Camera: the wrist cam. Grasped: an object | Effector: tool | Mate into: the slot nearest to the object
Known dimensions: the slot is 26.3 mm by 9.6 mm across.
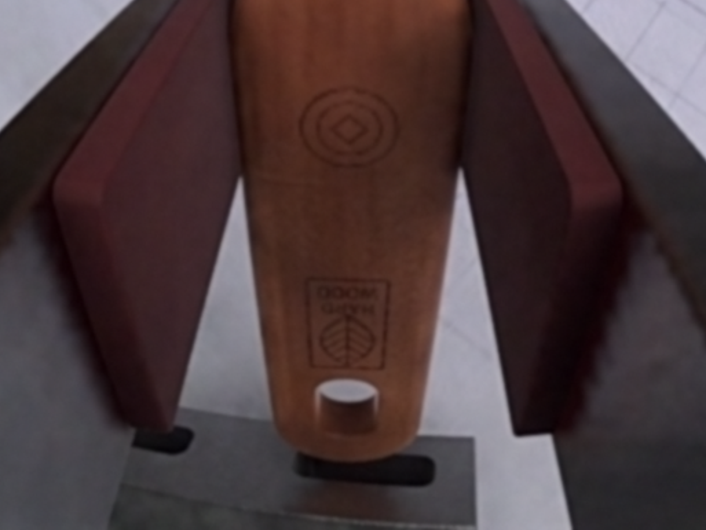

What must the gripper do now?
Tilt the object's back end 22.3° away from the viewer, pivoting on its leading end. Turn it 6.3° clockwise, as seen from its back end. Shift the object 3.2 mm to the right and 2.3 mm toward the viewer. Then guide it straight in.
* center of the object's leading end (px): (346, 447)
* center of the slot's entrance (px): (364, 467)
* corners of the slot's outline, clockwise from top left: (299, 444), (436, 455), (434, 488), (288, 475)
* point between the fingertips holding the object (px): (351, 61)
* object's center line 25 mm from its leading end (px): (347, 377)
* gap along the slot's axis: 3.2 mm
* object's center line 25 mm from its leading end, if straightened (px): (347, 338)
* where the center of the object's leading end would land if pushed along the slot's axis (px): (346, 459)
